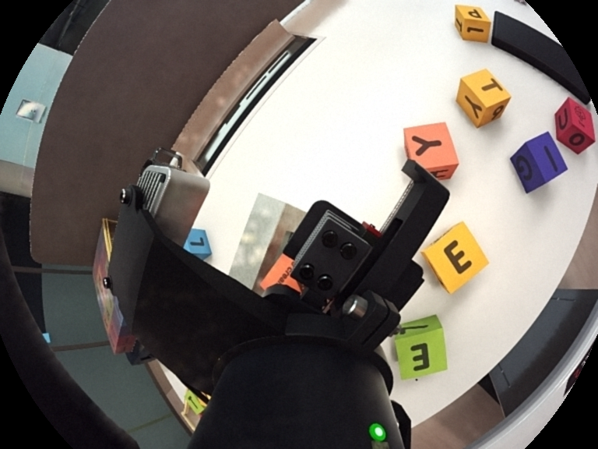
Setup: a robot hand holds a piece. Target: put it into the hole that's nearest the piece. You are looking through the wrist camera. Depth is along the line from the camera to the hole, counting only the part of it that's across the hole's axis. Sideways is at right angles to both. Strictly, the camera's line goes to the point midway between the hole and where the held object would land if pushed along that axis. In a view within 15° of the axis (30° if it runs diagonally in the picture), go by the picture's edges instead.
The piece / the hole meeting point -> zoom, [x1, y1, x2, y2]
[210, 190, 340, 320]
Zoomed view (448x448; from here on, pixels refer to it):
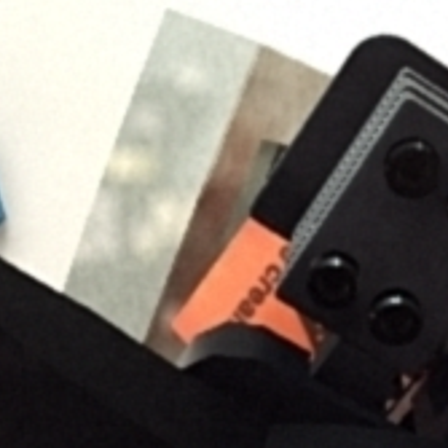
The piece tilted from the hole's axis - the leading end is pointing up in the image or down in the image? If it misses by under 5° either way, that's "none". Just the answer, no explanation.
up
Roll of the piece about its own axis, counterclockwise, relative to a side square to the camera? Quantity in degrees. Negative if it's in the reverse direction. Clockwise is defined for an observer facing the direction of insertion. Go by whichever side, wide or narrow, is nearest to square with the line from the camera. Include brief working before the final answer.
Across its leading end, its midline runs from (230, 326) to (349, 168)
Square to the camera, that would run from (217, 323) to (357, 175)
So it's rolled about 15° counterclockwise
Final answer: +15
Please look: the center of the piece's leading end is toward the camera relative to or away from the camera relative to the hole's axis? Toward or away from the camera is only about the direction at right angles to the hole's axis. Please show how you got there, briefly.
Leading end at (287, 250), hole at (273, 233)
Gap along the axis ≈ 15.6 mm
Pushed straight in, it lands at (237, 223)
Its miss has a component of 36.5 px toward the camera
Scale that way ≈ 1.73 px/mm
Offset = 36.5 / 1.73 = 21.1 mm
Final answer: toward
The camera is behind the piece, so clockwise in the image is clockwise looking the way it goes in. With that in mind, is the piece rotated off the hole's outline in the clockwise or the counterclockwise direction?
It's rotated off in the clockwise direction.
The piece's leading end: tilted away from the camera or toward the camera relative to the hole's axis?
away
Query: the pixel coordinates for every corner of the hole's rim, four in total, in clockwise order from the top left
(261, 139), (343, 157), (282, 306), (189, 323)
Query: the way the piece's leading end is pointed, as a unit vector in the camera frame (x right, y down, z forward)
[-0.67, -0.54, 0.51]
